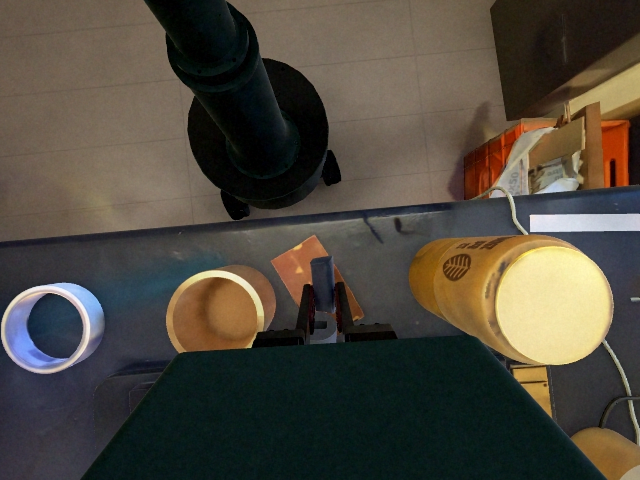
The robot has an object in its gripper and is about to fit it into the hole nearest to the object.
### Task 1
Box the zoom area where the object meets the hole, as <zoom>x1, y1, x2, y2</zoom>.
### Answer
<zoom>250, 220, 390, 360</zoom>
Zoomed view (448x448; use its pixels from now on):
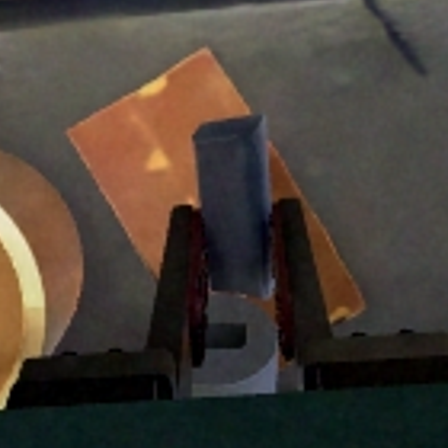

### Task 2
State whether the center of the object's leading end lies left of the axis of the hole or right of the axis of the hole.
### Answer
Right

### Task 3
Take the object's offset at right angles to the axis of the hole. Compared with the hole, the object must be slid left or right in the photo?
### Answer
Left

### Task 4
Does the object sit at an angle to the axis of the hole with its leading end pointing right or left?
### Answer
Right

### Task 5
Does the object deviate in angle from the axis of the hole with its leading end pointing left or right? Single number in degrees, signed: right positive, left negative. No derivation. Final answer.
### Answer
5

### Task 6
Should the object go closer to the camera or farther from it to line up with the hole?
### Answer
Farther

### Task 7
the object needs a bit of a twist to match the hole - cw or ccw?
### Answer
ccw

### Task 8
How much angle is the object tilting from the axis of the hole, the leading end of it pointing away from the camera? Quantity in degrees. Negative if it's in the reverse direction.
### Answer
0

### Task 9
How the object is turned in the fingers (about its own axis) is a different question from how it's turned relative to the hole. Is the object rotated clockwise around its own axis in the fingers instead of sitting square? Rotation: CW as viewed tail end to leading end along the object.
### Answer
Yes
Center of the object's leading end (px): (241, 288)
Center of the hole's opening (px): (215, 335)
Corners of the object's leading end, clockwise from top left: (216, 273), (275, 283), (267, 305), (206, 293)
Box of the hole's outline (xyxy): [182, 323, 247, 348]
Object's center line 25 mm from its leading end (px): (234, 211)
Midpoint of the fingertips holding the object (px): (238, 233)
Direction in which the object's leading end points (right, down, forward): [0.08, 0.89, 0.45]
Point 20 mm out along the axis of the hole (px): (214, 280)
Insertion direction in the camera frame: [0.00, 0.90, 0.44]
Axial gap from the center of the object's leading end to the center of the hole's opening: 21.4 mm
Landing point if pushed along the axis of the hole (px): (240, 349)
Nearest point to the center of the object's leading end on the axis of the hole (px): (214, 276)
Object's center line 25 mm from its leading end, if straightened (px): (242, 211)
